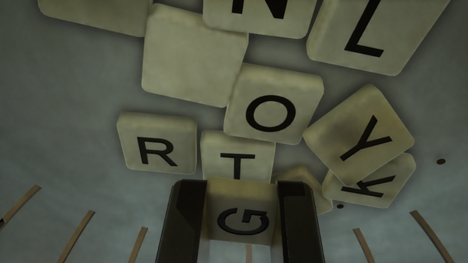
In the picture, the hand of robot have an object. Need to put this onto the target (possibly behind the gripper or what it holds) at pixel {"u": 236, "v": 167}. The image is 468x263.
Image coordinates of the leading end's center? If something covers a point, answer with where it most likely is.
(242, 205)
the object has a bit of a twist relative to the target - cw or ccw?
cw
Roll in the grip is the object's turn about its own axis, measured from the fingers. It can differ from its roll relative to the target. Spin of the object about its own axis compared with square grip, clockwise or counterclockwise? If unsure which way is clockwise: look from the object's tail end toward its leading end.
clockwise
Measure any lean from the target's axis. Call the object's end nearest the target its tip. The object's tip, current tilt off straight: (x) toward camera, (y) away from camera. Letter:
y
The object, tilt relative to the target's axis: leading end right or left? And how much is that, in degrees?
0°
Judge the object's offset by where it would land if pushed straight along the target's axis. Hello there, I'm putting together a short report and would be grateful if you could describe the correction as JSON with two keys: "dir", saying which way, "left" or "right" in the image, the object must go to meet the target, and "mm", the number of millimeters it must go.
{"dir": "left", "mm": 1.9}
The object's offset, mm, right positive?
1.9 mm
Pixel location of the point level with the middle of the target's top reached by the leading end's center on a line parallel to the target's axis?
(244, 162)
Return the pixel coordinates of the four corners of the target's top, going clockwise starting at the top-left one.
(198, 142), (276, 145), (269, 189), (202, 185)
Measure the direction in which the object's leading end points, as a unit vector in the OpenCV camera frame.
[0.04, -0.67, 0.74]
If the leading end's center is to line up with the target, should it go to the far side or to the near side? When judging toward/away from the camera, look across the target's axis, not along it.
far side
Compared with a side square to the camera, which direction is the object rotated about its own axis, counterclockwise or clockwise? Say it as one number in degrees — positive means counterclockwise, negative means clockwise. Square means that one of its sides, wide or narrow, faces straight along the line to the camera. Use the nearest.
-8
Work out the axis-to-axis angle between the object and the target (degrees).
5
